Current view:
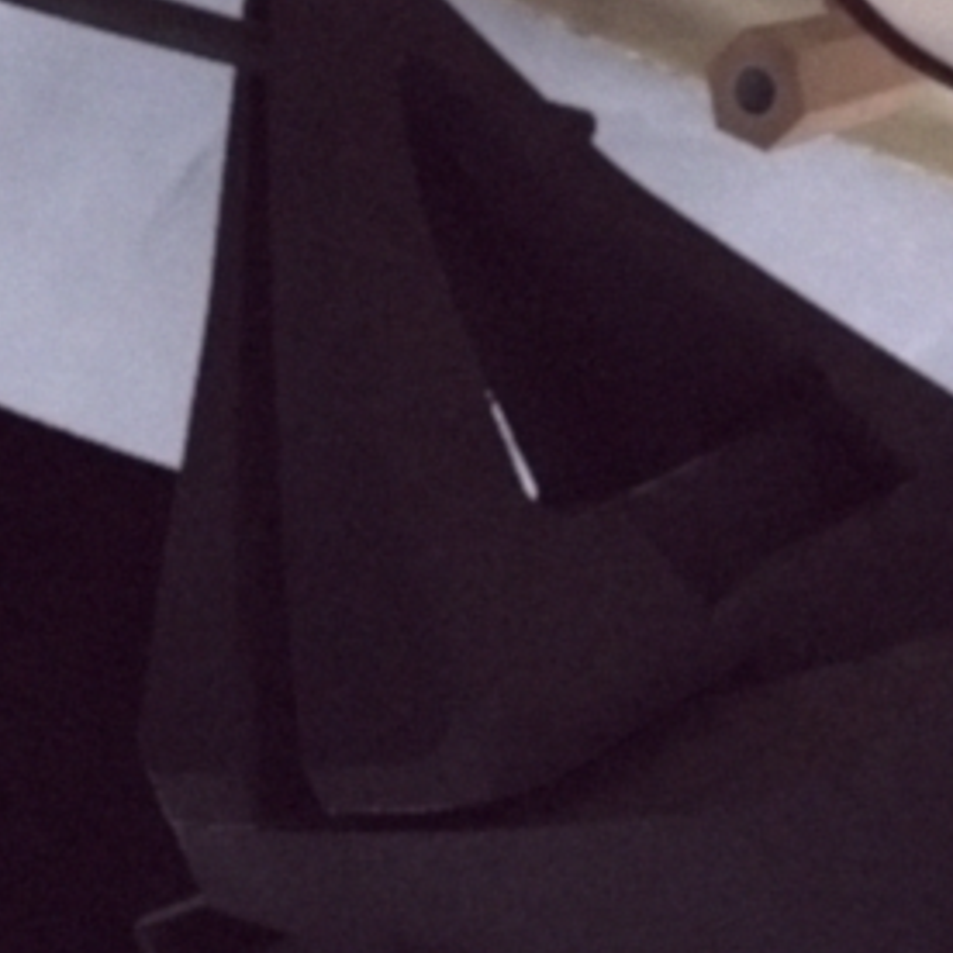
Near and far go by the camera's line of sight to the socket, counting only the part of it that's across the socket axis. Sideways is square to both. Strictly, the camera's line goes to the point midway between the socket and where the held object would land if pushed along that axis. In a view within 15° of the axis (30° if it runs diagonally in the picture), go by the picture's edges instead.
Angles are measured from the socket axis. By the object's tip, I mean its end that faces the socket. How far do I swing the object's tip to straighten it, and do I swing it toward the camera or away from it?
5°, away from the camera
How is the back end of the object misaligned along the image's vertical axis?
Tilted up
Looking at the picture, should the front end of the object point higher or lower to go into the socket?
higher
